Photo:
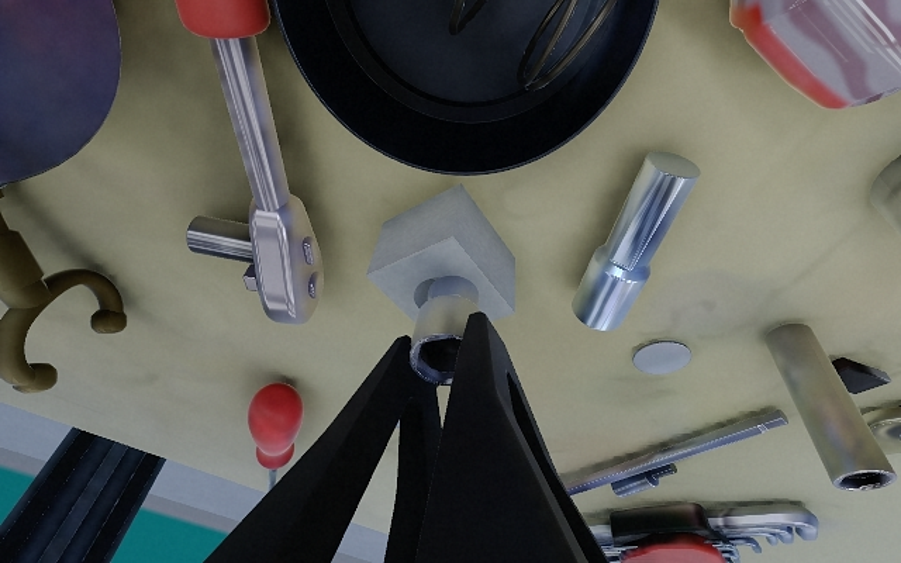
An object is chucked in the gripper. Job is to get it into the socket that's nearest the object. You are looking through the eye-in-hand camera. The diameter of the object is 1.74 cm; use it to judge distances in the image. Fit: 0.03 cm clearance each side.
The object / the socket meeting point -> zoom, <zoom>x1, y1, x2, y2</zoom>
<zoom>330, 180, 550, 400</zoom>
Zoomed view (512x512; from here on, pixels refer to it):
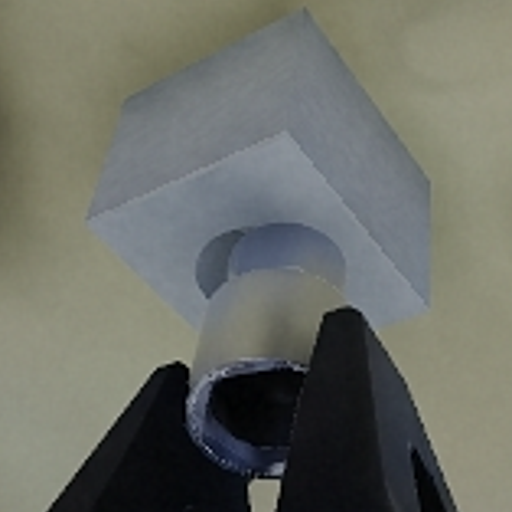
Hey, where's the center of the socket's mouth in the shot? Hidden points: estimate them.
(268, 278)
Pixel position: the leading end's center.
(287, 269)
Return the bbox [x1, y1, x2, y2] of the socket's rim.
[194, 226, 342, 326]
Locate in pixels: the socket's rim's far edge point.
(262, 325)
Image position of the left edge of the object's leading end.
(228, 261)
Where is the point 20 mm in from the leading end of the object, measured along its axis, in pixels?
(273, 389)
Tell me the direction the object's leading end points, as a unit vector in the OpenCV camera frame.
[0.08, -0.59, 0.80]
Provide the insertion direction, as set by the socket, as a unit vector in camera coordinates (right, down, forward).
[0.10, -0.71, 0.70]
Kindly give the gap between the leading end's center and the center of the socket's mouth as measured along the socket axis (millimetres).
1 mm
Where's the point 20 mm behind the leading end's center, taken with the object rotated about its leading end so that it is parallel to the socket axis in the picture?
(269, 409)
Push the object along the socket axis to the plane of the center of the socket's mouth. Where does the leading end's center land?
(288, 261)
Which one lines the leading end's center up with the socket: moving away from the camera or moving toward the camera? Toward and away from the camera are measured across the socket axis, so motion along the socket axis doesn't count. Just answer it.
away
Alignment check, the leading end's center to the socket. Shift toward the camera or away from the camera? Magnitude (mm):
away, 4 mm
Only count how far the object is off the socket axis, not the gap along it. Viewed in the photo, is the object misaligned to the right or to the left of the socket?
Right
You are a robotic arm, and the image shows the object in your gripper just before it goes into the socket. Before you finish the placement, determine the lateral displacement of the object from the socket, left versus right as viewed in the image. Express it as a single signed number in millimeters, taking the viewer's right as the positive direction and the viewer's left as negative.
+2 mm
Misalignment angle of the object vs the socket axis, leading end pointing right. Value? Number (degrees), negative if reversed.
0
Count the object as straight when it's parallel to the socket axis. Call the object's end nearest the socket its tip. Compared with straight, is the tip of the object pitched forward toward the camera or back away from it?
The tip is pitched back away from the camera.
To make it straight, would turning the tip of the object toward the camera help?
Yes
